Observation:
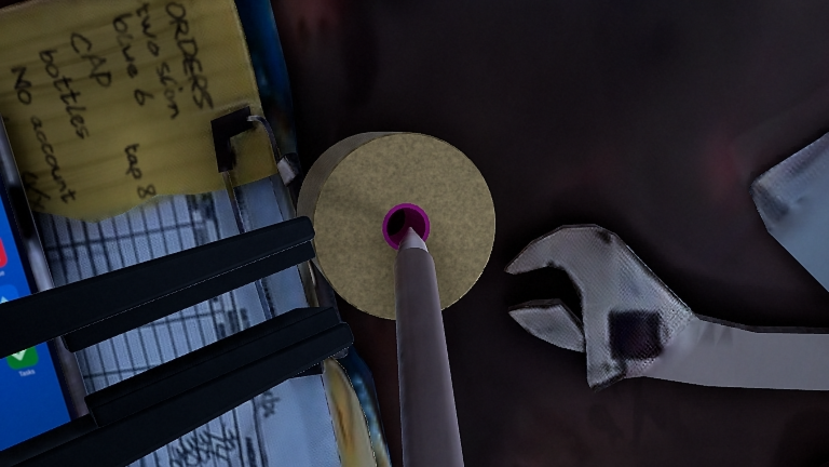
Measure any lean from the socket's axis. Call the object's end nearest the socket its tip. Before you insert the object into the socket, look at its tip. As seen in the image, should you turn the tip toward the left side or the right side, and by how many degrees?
The left side, 10 degrees
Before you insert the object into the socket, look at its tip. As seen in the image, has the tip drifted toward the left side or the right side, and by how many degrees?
The right side, 10 degrees
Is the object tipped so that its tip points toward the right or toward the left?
Its tip points toward the right.
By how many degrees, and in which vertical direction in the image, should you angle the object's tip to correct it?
18° down
